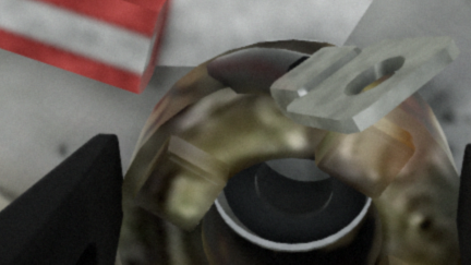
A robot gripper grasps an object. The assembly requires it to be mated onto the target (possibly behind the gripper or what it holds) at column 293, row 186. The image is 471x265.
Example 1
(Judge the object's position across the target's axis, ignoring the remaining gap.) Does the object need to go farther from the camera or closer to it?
Farther from the camera, by 4.1 mm.
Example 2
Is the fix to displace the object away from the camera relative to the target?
Yes
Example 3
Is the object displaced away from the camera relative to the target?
No
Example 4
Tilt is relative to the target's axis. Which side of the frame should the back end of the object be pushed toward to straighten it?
Left
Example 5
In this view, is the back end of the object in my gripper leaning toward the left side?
No
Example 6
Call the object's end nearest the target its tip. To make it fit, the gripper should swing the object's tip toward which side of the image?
Right
